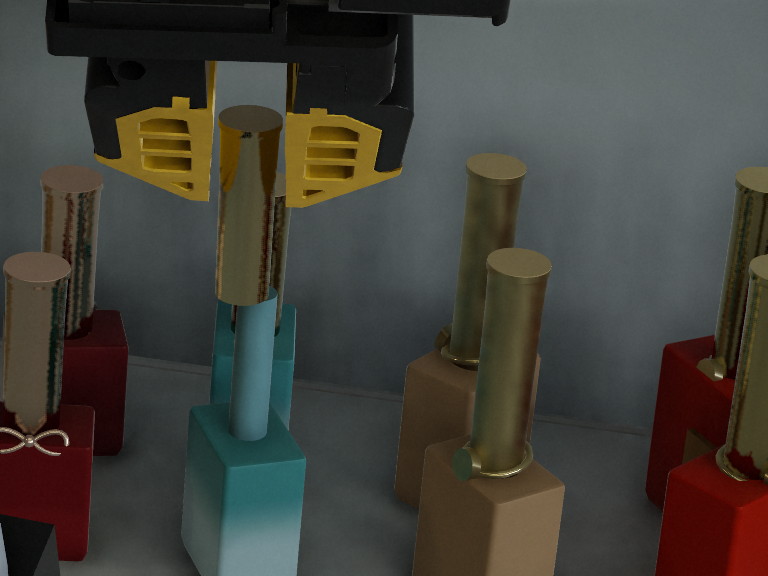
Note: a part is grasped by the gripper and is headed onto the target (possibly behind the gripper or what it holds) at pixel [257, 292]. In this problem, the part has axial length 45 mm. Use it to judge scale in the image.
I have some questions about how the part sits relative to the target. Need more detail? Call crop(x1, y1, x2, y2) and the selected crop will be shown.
crop(100, 160, 300, 360)
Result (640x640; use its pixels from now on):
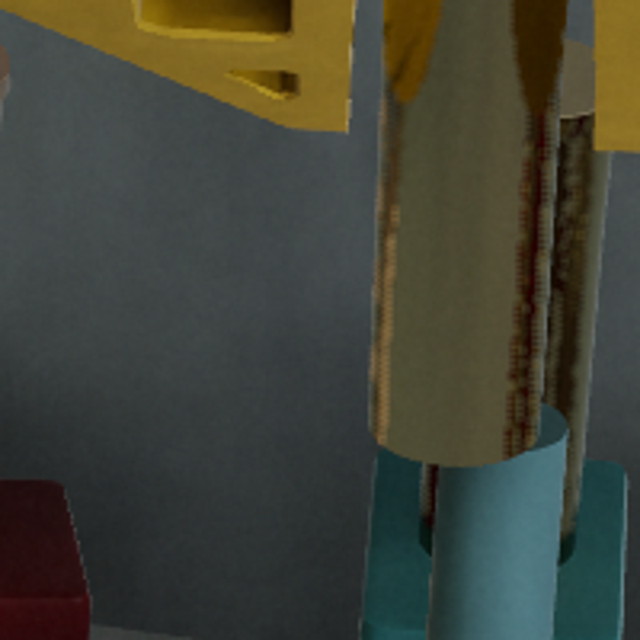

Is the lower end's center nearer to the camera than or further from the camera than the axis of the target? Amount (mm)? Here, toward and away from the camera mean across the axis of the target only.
nearer, 4.8 mm

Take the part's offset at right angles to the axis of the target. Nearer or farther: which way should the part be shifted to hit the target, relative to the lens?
Farther

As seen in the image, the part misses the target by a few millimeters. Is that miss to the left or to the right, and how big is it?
To the left, 3.7 mm

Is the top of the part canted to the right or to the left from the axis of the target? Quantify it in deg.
left, 1°
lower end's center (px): [454, 426]
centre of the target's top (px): [505, 423]
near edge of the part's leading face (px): [451, 466]
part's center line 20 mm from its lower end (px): [466, 180]
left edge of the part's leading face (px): [368, 422]
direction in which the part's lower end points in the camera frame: [-0.07, 0.89, 0.46]
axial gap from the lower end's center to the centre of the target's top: 1.8 mm
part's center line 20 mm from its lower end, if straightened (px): [472, 179]
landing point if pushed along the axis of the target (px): [452, 448]
